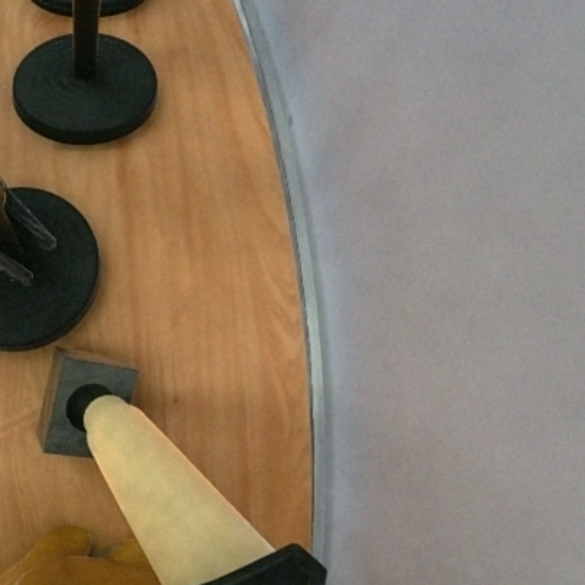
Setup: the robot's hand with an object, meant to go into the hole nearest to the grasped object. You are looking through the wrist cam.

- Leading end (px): (106, 416)
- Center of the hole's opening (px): (91, 408)
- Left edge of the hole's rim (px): (65, 411)
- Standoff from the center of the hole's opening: 4.3 mm
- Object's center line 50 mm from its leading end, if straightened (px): (140, 458)
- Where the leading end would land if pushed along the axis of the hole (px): (104, 414)

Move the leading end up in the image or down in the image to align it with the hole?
Up

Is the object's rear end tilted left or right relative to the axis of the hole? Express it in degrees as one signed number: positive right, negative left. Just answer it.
-1.1

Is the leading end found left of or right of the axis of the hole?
Right

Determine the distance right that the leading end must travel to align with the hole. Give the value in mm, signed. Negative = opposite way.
-7.1

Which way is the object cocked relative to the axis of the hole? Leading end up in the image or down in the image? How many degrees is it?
Up, 1.7°
